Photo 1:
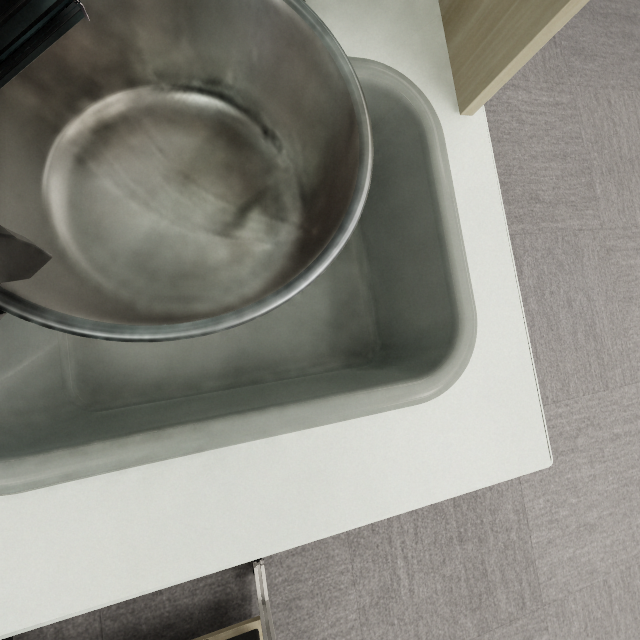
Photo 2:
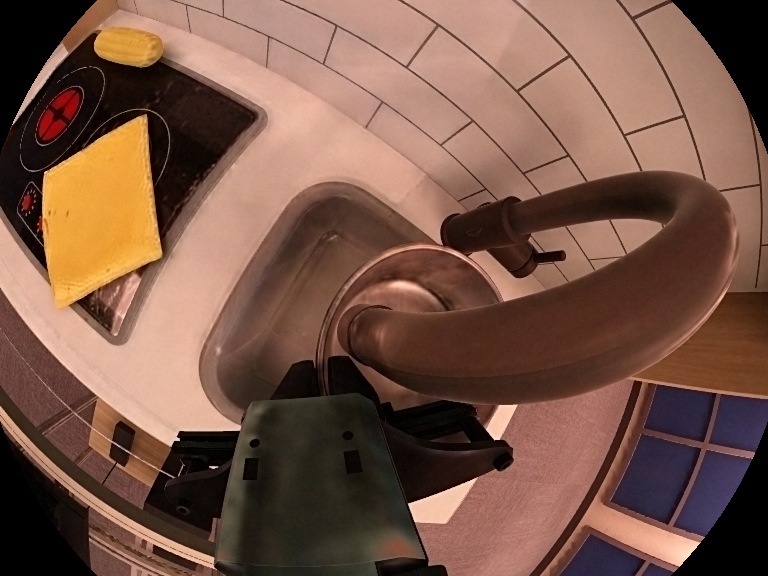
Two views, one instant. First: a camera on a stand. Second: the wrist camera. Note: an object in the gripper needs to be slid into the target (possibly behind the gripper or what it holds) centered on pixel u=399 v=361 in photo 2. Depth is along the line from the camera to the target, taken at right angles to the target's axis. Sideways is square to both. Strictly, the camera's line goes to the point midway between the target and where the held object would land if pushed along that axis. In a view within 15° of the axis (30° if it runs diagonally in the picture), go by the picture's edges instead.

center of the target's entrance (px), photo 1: (227,228)
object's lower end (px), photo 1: (185,206)
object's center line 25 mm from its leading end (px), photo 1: (173,168)
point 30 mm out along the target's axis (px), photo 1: (227,196)
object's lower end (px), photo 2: (393,349)
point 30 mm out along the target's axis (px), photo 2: (420,372)
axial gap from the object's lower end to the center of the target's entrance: 12.1 mm
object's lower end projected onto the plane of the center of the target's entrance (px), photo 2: (386,346)
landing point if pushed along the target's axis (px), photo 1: (188,218)
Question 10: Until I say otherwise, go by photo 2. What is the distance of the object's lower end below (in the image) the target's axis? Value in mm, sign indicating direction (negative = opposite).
-5.6
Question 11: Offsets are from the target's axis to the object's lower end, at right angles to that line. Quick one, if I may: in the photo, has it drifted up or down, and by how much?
Up, 5.6 mm
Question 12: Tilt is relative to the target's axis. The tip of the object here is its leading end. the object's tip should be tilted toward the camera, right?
yes
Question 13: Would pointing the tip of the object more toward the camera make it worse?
No
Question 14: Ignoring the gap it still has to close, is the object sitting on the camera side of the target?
Yes
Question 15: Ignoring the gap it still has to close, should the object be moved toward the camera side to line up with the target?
No
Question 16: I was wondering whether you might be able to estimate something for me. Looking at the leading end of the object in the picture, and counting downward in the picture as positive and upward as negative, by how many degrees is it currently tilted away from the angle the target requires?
+3.5°
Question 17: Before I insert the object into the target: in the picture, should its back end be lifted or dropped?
Dropped
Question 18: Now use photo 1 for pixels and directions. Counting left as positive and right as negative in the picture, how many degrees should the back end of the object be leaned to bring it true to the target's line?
-2.2°
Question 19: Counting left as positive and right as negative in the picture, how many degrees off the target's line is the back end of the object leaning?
2.2°
